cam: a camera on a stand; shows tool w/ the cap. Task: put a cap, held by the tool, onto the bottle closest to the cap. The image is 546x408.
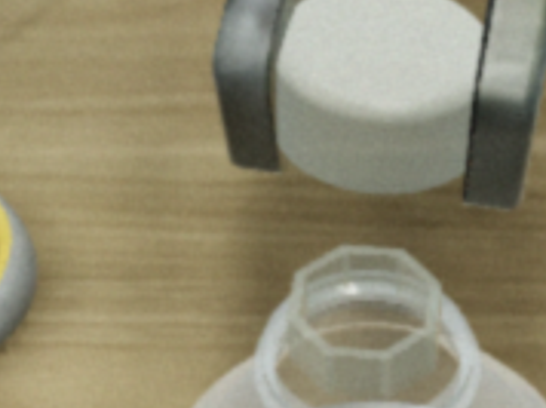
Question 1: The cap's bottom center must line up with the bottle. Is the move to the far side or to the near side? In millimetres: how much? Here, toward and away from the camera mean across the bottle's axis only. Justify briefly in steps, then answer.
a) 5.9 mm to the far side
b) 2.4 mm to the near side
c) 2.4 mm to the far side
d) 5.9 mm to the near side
Bottom at (380, 123), bottle at (364, 300)
Gap along the axis ≈ 23.8 mm
Pushed straight on, it lands at (383, 265)
Its miss has a component of 34.4 px to the far side
Scale that way ≈ 5.8 px/mm
Offset = 34.4 / 5.8 = 5.9 mm
Answer: d
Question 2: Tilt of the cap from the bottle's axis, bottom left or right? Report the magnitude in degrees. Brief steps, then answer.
Bottom at (380, 123)
10 mm back along its center line: (383, 51)
If it were straight, that would be at (379, 55)
The difference has a component of 4.6 px right
At about 8.89 px/mm, that's 4.6 / 8.89 = 0.5 mm
Its upper end leans asin(0.5 / 10) = 3° that way, so its bottom points left
Answer: left, 3°
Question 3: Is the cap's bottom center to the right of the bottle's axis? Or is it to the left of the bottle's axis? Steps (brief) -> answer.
Bottom at (380, 123), bottle at (364, 300)
Gap along the axis ≈ 23.8 mm
Pushed straight on, it lands at (383, 265)
Its miss has a component of 19.2 px right
Scale that way ≈ 7.87 px/mm
Offset = 19.2 / 7.87 = 2.4 mm
Answer: right
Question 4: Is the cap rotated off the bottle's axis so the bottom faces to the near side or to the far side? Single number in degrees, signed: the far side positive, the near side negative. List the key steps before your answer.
Bottom at (380, 123)
10 mm back along its center line: (383, 51)
If it were straight, that would be at (379, 55)
The difference has a component of 4.3 px to the far side
At about 5.91 px/mm, that's 4.3 / 5.91 = 0.7 mm
Its upper end leans asin(0.7 / 10) = 4° that way, so its bottom points to the near side
Answer: -4
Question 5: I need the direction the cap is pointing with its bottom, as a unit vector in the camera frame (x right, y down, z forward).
[-0.09, 0.62, 0.78]
